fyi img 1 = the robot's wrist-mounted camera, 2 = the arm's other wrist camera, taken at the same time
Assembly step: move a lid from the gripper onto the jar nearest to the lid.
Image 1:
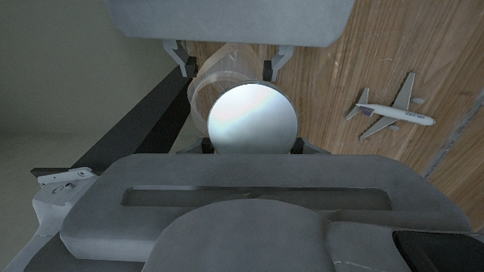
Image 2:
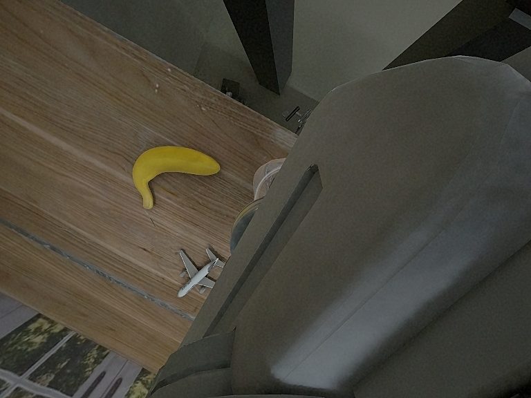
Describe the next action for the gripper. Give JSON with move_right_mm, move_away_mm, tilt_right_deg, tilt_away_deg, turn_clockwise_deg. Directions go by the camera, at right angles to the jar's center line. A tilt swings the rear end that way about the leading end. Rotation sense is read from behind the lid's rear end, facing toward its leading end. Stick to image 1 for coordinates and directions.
{"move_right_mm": -26.8, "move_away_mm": 3.3, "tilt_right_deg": 2, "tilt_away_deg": 13, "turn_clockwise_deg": 0}

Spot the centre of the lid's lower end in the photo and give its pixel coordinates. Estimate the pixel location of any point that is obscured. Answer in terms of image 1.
(252, 124)

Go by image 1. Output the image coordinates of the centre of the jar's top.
(226, 114)

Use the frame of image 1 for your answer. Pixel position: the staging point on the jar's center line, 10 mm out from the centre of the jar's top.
(225, 119)

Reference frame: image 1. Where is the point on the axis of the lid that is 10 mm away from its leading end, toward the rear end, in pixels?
(252, 127)

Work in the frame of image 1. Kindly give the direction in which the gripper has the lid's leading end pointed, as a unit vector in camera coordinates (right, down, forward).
[0.05, -0.40, 0.92]

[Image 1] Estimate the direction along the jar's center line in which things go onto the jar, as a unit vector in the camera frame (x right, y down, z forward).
[0.05, -0.60, 0.80]

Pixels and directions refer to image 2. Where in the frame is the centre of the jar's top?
(291, 206)

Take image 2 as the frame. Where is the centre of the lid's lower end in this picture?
(276, 236)

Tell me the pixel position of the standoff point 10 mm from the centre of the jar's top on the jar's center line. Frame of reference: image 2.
(291, 209)

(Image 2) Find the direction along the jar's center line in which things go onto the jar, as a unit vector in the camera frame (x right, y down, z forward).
[0.13, -0.27, 0.95]

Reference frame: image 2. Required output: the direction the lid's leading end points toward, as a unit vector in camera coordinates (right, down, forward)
[-0.08, -0.37, 0.92]

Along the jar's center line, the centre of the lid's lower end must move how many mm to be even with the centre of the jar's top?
18 mm

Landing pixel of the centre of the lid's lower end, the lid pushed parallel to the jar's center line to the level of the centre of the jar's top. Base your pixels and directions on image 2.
(277, 227)

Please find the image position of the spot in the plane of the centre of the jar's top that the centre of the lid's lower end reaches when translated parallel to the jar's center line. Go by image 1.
(252, 114)

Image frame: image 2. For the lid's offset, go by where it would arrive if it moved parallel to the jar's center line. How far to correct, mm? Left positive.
-13 mm
